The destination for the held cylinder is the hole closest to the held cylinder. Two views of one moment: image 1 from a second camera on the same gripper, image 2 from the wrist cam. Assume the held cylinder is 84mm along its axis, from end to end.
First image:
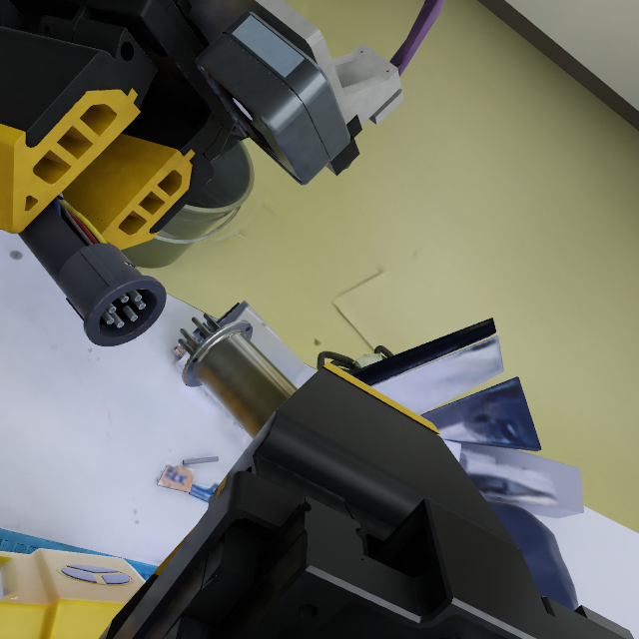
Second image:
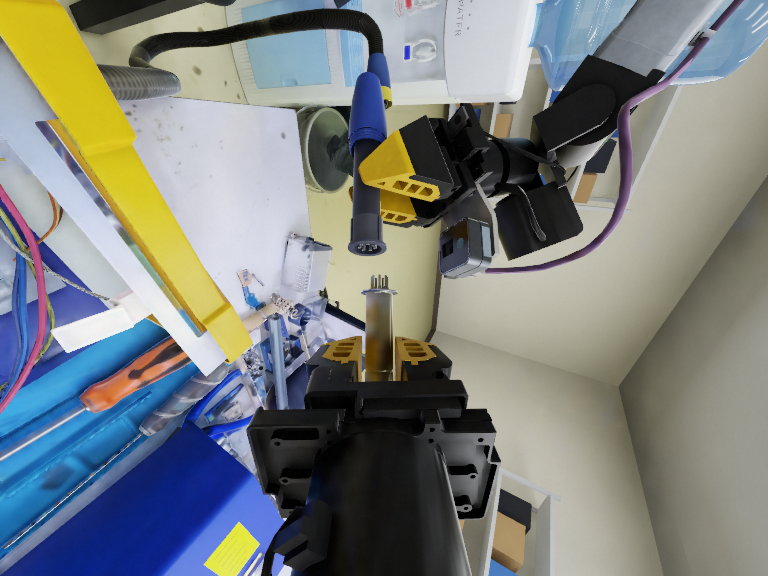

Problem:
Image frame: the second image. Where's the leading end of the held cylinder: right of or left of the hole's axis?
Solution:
right
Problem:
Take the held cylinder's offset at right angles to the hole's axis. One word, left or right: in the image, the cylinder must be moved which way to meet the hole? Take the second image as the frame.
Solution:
left
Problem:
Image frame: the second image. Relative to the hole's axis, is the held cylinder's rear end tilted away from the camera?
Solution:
yes
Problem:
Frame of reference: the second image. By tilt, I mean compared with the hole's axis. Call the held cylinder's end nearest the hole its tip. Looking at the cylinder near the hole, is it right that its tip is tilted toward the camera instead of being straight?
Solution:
Yes
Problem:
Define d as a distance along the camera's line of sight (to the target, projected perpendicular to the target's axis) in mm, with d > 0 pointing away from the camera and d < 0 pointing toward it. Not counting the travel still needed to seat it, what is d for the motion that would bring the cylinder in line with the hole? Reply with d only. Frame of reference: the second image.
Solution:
-9.6
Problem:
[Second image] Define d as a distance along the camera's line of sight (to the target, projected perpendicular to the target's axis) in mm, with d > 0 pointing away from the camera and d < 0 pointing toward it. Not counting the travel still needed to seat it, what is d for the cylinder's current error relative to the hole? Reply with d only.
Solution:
9.6
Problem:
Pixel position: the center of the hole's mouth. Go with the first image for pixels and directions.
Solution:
(128, 314)
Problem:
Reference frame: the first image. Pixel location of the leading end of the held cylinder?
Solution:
(193, 327)
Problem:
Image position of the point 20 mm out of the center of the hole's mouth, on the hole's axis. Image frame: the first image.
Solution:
(161, 353)
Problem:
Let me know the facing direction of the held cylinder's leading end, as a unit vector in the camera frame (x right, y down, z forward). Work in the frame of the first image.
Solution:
[-0.69, -0.65, 0.31]
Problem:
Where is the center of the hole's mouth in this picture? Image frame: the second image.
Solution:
(367, 249)
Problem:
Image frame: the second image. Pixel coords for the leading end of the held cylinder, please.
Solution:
(379, 276)
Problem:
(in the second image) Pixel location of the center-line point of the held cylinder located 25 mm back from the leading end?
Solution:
(379, 307)
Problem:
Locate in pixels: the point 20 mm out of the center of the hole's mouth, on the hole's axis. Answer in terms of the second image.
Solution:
(367, 274)
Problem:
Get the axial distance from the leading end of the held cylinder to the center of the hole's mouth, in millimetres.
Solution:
18.5
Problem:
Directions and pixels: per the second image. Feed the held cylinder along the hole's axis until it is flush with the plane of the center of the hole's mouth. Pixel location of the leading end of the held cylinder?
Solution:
(379, 254)
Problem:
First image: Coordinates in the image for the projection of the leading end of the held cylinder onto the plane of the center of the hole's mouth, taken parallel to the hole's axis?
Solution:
(162, 293)
